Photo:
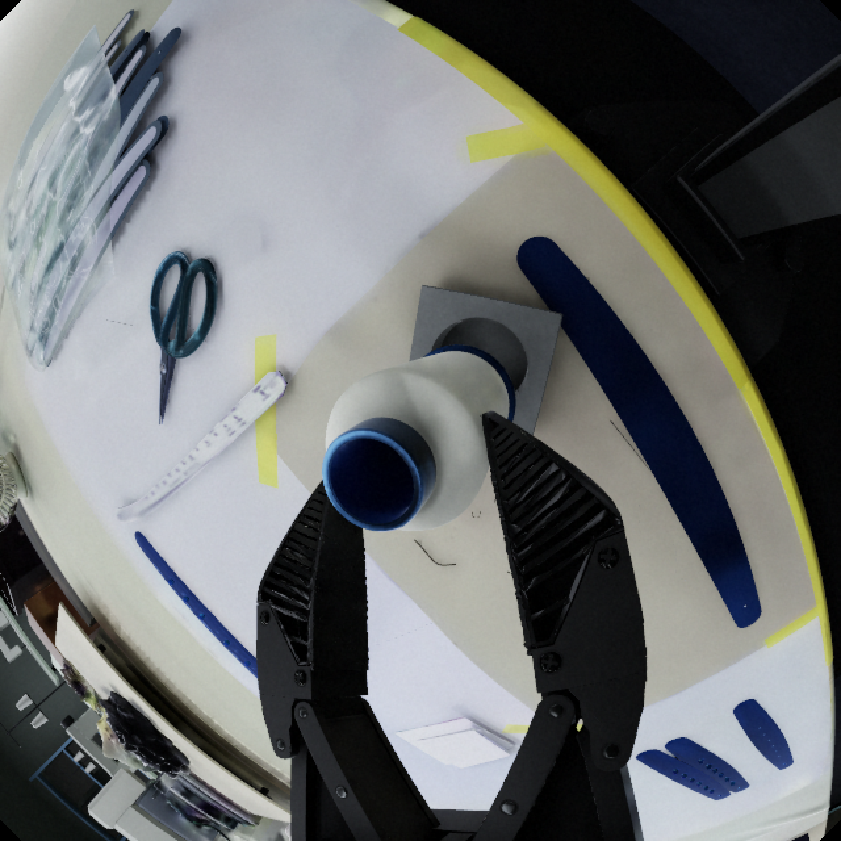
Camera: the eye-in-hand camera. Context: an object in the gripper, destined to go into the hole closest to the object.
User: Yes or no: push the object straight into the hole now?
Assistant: No. Tilt the object's back end 2° right and 3° toward the bottom of the picture, pivoting on its leading end. Move the object 5 mm right and 12 mm toward the top of the picture. Then guide it straight in.
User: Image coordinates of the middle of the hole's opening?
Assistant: (477, 367)
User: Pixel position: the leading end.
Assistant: (459, 401)
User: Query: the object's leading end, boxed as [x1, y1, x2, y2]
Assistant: [406, 344, 515, 455]
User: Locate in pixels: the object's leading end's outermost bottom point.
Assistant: (457, 454)
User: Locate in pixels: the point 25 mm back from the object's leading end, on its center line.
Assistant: (448, 411)
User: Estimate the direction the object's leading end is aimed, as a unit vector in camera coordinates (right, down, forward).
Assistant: [0.30, -0.23, 0.93]
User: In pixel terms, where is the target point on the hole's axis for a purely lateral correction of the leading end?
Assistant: (469, 378)
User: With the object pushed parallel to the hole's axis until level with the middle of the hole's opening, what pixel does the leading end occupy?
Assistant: (469, 387)
